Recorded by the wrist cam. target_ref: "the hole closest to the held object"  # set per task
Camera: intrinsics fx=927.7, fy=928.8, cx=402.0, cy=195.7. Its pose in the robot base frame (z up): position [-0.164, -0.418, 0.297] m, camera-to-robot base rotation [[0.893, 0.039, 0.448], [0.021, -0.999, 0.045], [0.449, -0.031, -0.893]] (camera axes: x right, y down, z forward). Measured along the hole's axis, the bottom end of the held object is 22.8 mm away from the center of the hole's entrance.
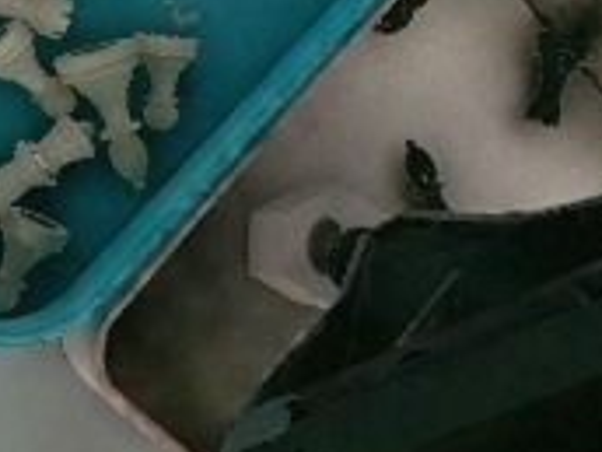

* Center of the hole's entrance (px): [337, 245]
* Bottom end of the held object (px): [356, 260]
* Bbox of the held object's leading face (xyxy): [325, 226, 386, 295]
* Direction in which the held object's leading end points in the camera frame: [-0.50, 0.04, 0.86]
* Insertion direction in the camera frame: [-0.45, 0.03, 0.89]
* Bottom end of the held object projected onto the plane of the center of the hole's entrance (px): [319, 258]

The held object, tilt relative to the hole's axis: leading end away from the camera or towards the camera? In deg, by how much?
Can't tell exactly from this view: probably between 12° towards and 22° away. A closer look or another angle would help.

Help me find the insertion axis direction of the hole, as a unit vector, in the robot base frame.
[0.00, 0.00, -1.00]

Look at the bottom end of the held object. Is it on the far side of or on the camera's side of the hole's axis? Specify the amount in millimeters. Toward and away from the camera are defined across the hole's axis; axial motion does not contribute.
5 mm to the camera's side

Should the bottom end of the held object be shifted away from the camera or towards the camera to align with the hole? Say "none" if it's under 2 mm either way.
Away

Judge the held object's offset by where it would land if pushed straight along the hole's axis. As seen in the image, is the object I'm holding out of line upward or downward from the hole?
downward

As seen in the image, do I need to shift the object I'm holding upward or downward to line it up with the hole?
upward

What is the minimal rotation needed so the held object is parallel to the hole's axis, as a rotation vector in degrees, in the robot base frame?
[0, -3, 0]

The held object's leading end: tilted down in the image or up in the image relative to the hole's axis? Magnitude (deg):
Unclear from this view: somewhere between 25° up and 9° down. I'd look again from closer, or from another side.
